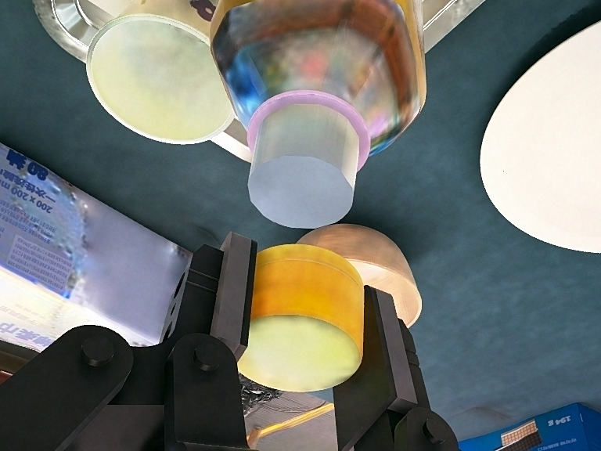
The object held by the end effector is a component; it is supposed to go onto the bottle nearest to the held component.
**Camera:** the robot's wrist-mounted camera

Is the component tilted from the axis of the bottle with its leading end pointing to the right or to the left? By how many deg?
1.4 degrees left
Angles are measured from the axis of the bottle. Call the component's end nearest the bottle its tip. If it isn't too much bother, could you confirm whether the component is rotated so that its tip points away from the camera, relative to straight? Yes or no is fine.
Yes
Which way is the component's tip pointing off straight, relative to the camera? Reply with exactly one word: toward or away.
away
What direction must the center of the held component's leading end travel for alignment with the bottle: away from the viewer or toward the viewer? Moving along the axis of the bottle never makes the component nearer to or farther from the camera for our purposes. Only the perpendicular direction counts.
Toward
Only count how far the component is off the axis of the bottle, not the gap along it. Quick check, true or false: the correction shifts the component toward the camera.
True
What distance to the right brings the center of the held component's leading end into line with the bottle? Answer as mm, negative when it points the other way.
-3
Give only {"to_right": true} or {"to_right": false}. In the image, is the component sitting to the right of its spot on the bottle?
{"to_right": true}
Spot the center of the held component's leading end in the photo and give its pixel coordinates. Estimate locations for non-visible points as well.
(300, 287)
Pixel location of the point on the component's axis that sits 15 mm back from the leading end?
(295, 336)
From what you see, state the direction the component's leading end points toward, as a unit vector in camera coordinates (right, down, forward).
[0.07, -0.69, 0.72]
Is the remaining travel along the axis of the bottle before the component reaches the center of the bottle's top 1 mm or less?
No
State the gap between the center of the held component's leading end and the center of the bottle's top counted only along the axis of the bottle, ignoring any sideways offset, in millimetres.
18
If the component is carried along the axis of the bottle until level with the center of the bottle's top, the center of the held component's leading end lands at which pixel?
(307, 233)
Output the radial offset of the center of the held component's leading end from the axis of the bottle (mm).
15
